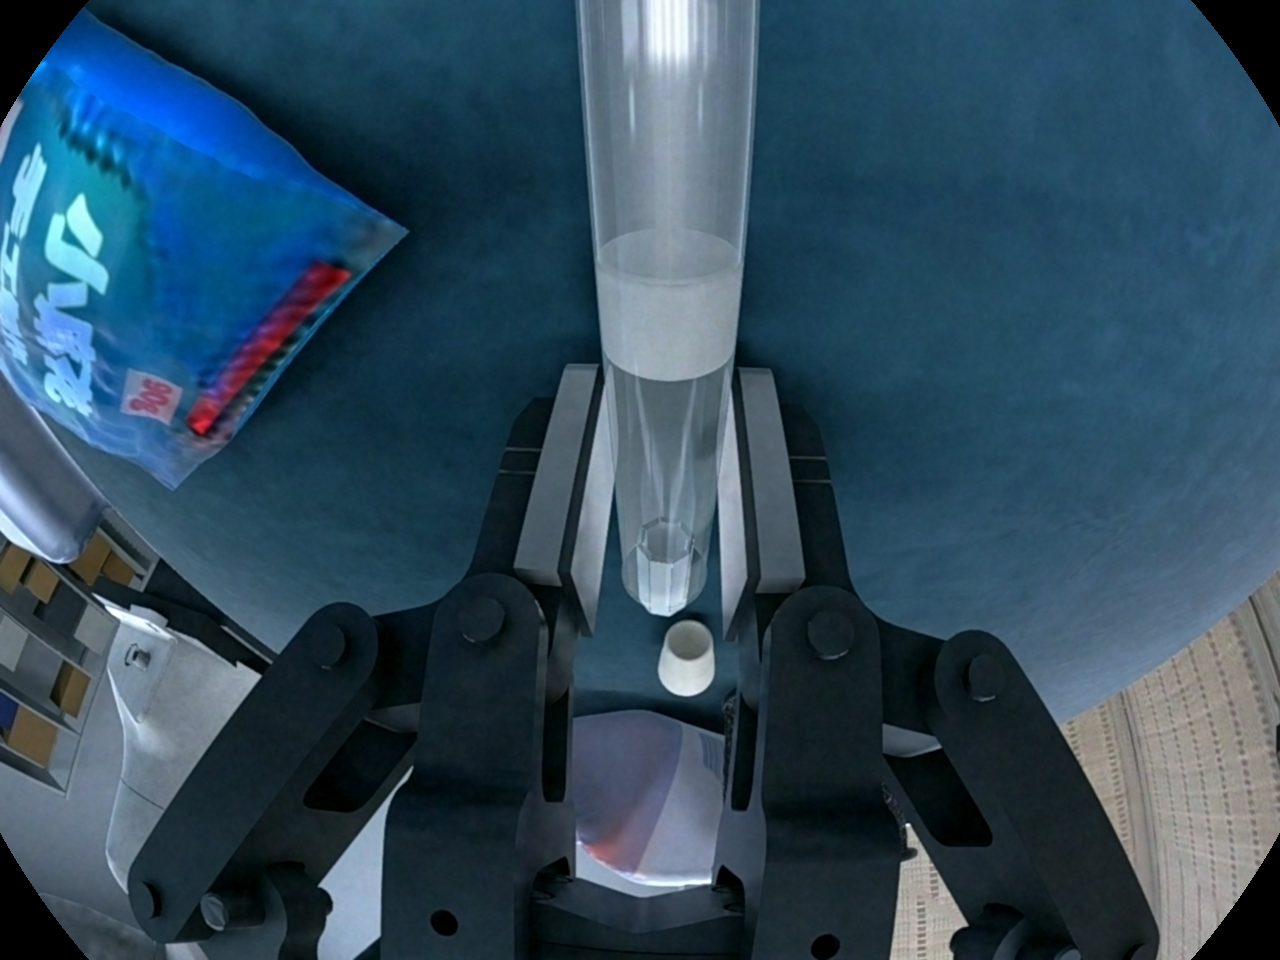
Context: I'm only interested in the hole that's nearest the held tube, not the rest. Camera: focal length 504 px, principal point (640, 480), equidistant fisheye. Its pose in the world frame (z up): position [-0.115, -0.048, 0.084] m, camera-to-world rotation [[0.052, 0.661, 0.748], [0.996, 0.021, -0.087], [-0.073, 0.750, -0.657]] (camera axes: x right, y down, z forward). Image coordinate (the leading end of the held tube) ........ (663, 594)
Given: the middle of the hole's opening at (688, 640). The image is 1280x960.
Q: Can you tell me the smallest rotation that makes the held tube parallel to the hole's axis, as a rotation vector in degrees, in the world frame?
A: [0, -1, 1]

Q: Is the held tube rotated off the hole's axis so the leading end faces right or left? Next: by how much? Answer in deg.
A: Left, 1 deg

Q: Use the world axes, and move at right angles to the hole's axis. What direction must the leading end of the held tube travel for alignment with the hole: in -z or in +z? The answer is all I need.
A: -z

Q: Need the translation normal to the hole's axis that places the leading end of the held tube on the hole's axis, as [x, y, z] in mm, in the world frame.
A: [0.0, 7.2, -1.8]

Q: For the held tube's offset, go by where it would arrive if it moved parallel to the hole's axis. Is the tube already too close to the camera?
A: Yes

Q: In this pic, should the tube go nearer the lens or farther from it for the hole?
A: Farther

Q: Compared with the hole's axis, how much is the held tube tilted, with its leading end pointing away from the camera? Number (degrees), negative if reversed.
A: +1

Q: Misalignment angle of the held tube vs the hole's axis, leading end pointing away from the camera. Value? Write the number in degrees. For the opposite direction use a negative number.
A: +1

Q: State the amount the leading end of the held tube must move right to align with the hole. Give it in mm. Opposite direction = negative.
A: +7.2
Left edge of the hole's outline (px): (667, 639)
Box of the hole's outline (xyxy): [668, 621, 709, 659]
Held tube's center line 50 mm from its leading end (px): (667, 454)
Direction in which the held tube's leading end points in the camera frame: [0.03, 0.66, 0.75]
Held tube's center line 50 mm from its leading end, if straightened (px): (659, 451)
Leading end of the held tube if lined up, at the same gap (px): (692, 588)
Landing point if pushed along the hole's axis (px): (665, 645)
